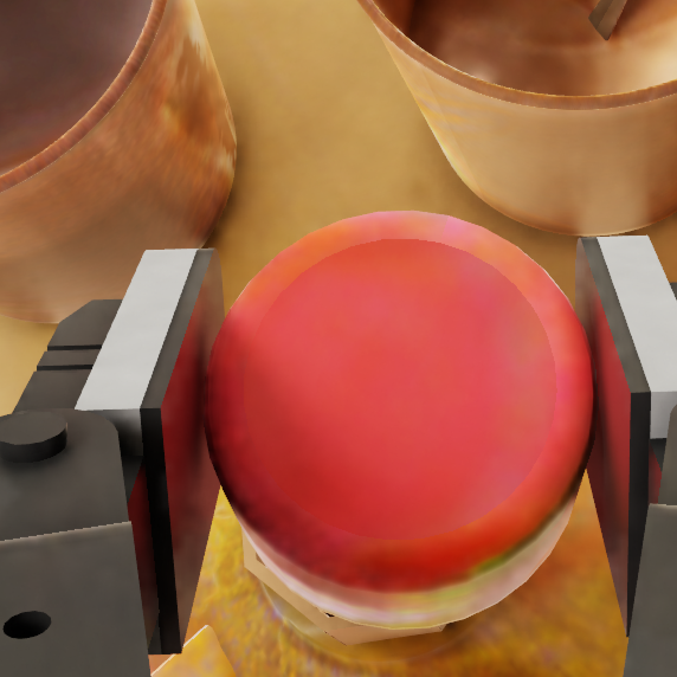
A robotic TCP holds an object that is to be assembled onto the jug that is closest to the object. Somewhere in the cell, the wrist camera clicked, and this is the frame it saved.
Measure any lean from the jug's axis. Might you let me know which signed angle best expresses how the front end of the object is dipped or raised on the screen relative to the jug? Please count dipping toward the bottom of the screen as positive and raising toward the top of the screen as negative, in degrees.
+3°

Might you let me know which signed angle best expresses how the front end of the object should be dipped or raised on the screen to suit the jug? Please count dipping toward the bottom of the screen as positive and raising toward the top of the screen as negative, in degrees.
-3°

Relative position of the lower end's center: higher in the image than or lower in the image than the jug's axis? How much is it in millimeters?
higher, 0.7 mm

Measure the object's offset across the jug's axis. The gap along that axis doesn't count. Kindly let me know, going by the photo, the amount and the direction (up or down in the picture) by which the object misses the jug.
Up, 0.7 mm

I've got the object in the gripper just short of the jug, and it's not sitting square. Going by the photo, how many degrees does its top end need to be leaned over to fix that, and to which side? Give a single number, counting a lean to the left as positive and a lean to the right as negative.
6°

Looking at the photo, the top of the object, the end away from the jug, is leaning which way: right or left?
right
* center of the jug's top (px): [362, 497]
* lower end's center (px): [405, 449]
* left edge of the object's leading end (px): [228, 447]
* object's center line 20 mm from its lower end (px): [401, 388]
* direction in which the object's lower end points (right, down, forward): [-0.02, 0.44, 0.90]

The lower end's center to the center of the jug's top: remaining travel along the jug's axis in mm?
Hard to tell when looking along the axis: roughly 18 to 38 mm. A look from the side would help.
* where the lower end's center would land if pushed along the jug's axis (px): [428, 489]
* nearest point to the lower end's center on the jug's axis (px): [331, 457]
